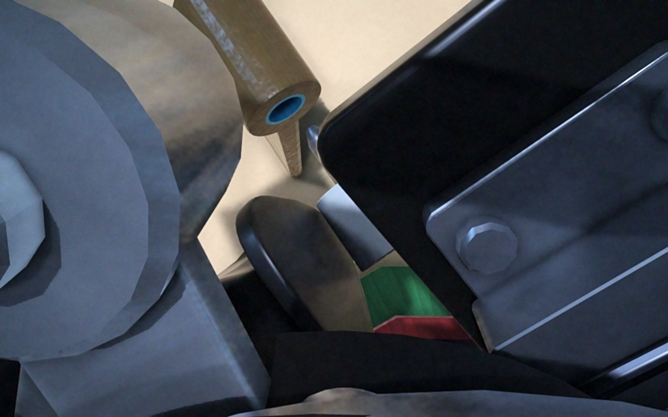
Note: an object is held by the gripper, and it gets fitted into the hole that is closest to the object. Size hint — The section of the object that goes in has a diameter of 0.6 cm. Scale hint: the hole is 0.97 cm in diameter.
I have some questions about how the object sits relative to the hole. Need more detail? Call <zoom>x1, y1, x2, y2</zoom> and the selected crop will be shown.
<zoom>240, 70, 350, 180</zoom>
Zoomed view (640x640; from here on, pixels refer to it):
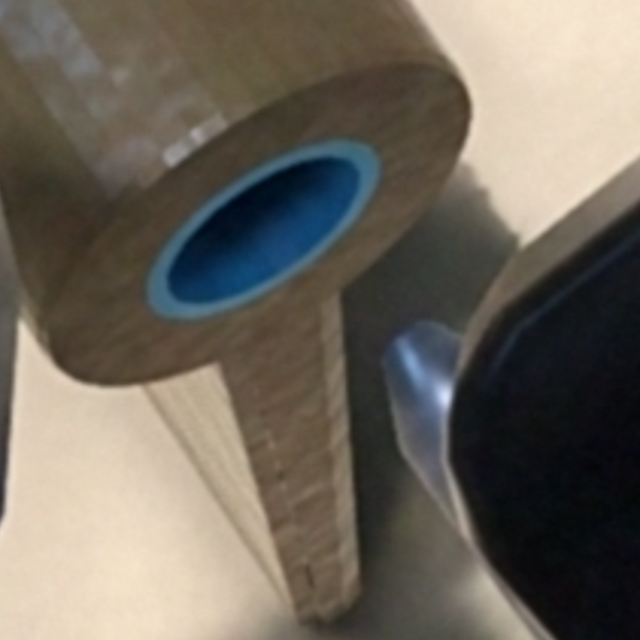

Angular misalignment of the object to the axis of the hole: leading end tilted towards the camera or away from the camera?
Towards

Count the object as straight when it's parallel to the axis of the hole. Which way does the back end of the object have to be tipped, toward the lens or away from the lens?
Toward the lens

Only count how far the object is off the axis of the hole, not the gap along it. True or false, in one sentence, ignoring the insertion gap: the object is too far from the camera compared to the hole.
True, it is too far from the camera.

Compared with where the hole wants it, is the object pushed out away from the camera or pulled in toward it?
Pushed out

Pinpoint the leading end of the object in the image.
[405, 336]

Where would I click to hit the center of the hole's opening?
[264, 231]

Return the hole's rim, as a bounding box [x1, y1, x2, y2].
[166, 156, 359, 303]

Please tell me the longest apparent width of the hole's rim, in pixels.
226

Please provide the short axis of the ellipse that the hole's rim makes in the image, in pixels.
90

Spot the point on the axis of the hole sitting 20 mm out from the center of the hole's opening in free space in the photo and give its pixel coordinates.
[518, 606]

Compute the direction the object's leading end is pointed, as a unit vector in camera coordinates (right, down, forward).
[-0.56, -0.81, 0.14]

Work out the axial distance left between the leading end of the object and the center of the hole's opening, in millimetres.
6.2

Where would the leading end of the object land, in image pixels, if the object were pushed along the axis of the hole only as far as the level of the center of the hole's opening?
[330, 226]

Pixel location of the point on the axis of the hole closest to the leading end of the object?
[340, 344]

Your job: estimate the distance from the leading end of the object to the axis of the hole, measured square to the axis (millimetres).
4.4
